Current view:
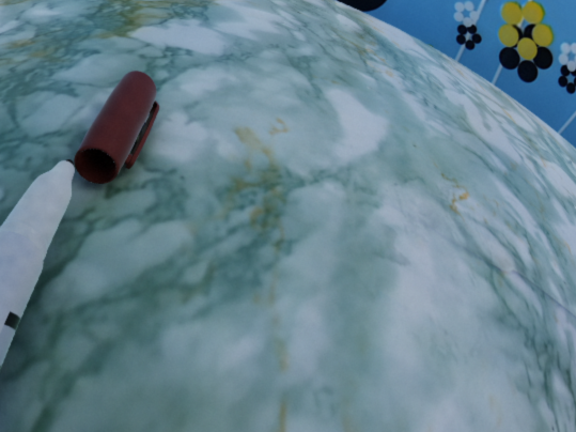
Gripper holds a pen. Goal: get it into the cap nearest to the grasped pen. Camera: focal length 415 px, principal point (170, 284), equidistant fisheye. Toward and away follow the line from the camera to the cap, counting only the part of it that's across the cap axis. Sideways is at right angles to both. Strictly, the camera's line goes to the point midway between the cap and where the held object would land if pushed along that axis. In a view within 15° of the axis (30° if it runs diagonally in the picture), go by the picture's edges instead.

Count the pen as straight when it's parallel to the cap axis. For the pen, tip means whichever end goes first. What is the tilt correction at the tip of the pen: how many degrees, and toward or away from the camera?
10° toward the camera
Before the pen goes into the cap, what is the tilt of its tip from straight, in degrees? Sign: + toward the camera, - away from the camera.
-10°
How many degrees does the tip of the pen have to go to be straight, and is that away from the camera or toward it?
10°, toward the camera
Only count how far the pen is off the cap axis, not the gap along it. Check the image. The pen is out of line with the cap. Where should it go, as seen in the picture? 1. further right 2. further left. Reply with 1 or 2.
1
